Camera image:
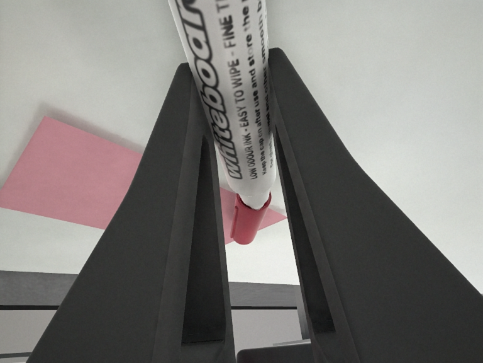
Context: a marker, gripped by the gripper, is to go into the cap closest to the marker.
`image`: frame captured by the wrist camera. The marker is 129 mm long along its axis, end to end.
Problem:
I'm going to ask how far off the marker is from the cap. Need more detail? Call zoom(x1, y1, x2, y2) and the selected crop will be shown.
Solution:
zoom(200, 150, 310, 260)
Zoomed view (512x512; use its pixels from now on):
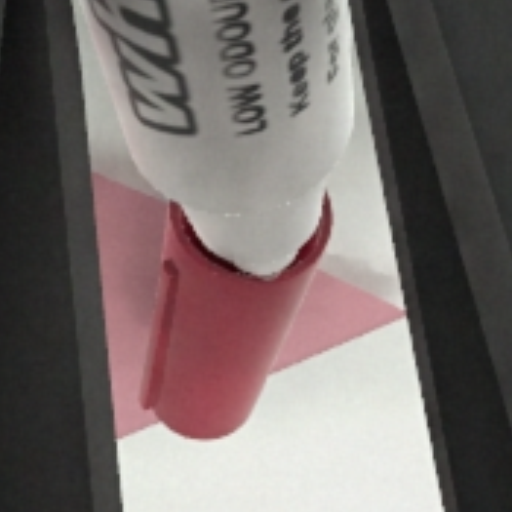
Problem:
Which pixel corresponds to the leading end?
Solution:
(269, 276)
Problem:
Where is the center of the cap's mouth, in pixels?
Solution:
(251, 208)
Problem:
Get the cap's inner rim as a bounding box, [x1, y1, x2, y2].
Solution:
[180, 147, 323, 274]
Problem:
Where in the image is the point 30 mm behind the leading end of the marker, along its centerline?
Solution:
(232, 78)
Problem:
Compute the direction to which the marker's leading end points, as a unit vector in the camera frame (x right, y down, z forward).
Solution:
[0.13, 0.53, 0.83]
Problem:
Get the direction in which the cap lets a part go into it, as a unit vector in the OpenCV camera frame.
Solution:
[-0.10, 0.54, 0.84]
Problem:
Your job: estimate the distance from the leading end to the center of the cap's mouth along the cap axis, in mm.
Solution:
4 mm
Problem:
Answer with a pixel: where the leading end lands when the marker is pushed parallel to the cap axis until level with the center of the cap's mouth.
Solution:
(261, 298)
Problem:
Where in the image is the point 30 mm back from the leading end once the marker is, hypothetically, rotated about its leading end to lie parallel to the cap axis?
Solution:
(336, 77)
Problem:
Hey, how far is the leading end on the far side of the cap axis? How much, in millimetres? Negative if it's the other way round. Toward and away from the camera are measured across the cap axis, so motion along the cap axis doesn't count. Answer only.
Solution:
-9
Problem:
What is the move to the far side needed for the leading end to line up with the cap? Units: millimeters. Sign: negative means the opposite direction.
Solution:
9
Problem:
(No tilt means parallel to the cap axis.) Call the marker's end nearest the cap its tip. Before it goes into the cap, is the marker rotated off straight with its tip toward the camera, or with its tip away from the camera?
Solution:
It's rotated with its tip away from the camera.
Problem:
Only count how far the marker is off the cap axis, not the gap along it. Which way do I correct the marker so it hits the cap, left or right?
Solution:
left
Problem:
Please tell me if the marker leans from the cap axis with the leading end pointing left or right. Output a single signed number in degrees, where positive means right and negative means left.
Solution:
13
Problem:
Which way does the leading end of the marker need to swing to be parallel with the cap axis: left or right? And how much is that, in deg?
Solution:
left, 13 deg
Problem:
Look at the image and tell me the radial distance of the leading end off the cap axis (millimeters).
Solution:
9 mm
